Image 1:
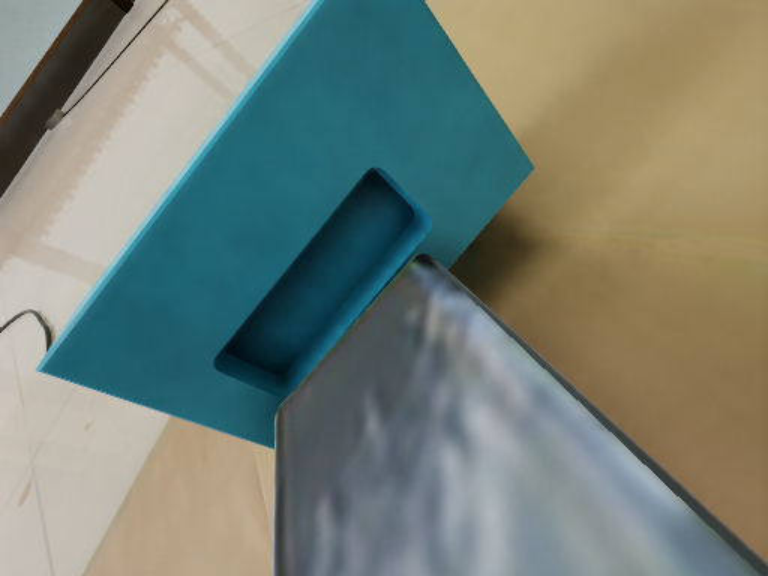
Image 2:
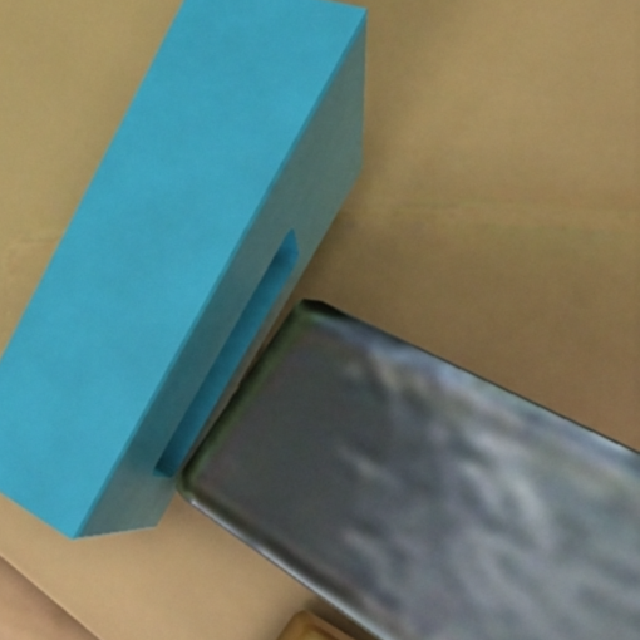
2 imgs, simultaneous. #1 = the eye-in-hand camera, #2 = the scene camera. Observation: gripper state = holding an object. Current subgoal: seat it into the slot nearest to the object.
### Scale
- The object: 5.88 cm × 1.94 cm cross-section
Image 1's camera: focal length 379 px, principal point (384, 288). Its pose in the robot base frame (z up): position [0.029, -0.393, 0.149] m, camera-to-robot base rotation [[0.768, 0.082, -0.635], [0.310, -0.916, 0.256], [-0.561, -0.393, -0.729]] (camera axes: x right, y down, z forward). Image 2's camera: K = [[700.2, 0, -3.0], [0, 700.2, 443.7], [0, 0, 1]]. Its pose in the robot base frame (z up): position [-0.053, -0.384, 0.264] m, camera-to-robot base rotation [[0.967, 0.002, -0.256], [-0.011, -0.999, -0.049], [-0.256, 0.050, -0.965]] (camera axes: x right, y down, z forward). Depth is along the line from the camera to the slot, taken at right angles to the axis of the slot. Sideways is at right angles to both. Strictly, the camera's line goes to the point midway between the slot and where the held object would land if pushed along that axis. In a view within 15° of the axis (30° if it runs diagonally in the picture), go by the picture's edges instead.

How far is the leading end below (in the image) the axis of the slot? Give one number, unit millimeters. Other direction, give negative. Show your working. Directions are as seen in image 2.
Leading end at (240, 399), slot at (227, 362)
Gap along the axis ≈ 3.8 mm
Pushed straight in, it lands at (227, 392)
Its miss has a component of 26.6 px down in the image
Scale that way ≈ 4.08 px/mm
Offset = 26.6 / 4.08 = 6.5 mm
Answer: +6.5
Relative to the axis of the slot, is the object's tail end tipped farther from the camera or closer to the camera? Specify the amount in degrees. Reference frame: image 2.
closer, 7°
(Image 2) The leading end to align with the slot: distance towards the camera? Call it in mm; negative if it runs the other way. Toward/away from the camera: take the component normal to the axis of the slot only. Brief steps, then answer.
Image 2: leading end at (240, 399), slot at (227, 362)
Image 1: leading end at (368, 346), slot at (326, 292)
Let g be the gap along the axis, d the offset away from image 2's camera, and s the offset downward in image 2
s ≈ 6.5 mm
In image 2 it looks 7.5 mm out along the axis: 0.98 g + 0.22 d = 7.5
In image 1 it looks 18.3 mm out along the axis: 0.48 g + 0.79 d + 0.39 s = 18.3
Solving: g = 3.7 mm, d = 17.7 mm
Answer: +17.7
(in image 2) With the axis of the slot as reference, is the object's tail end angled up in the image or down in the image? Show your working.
Leading end at (240, 399)
50 mm back along its center line: (429, 511)
If it were straight, that would be at (438, 497)
The difference has a component of 15.9 px down in the image
At about 4.5 px/mm, that's 15.9 / 4.5 = 3.5 mm
Its tail end leans asin(3.5 / 50) = 4° that way, so its leading end points up in the image
Answer: down
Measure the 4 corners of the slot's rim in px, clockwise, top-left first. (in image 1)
(375, 161), (436, 223), (286, 400), (207, 366)
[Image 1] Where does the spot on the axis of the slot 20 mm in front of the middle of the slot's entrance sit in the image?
(350, 331)
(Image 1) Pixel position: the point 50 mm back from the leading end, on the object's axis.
(434, 520)
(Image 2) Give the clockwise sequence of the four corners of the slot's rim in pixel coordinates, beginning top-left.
(292, 223), (299, 257), (172, 478), (149, 475)
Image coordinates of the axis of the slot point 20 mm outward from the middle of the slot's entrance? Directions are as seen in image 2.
(306, 400)
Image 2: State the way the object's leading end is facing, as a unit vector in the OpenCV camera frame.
[-0.67, -0.54, 0.51]
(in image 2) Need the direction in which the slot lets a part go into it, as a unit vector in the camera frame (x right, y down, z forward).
[-0.77, -0.48, 0.43]
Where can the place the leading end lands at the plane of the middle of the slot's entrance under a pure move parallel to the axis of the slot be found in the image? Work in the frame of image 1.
(363, 339)
